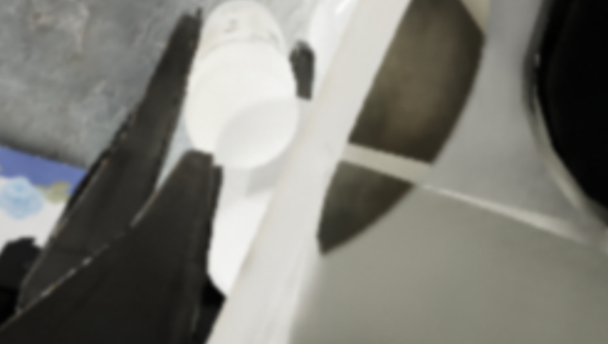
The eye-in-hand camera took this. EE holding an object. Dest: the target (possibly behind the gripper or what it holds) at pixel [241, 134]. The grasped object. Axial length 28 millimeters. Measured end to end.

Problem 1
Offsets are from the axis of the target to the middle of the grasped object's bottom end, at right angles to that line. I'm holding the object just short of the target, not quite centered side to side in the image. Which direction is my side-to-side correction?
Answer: Leftward.

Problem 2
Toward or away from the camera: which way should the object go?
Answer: Away from the camera

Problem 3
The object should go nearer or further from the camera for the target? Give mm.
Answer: Further, 2.1 mm.

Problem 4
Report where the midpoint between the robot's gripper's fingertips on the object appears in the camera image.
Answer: (283, 208)

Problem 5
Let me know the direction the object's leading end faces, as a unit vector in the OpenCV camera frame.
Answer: [-0.09, -0.42, 0.90]

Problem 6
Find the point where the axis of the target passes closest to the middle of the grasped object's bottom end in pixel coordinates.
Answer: (238, 164)

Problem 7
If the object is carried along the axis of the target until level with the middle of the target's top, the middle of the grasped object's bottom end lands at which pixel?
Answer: (281, 125)

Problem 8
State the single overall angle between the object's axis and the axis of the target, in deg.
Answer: 4
